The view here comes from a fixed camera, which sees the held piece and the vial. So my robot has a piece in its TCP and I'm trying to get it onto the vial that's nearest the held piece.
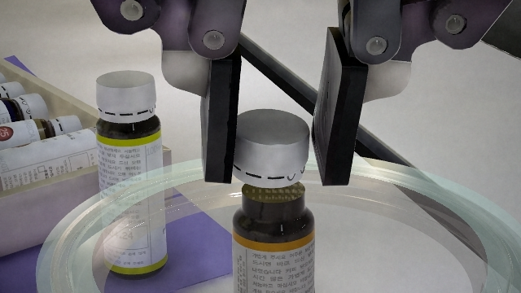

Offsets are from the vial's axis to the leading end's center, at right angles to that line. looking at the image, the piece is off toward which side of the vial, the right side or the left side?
the left side
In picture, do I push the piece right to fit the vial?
Yes
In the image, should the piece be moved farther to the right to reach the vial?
Yes
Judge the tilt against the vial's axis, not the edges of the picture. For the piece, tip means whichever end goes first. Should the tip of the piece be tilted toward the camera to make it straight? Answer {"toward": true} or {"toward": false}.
{"toward": true}
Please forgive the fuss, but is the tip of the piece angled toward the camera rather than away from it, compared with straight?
No
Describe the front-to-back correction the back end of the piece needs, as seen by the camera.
Leaning away from the camera
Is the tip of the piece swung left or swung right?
It's swung left.
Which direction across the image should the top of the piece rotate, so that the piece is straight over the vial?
Left
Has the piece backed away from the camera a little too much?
No
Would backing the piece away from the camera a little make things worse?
No
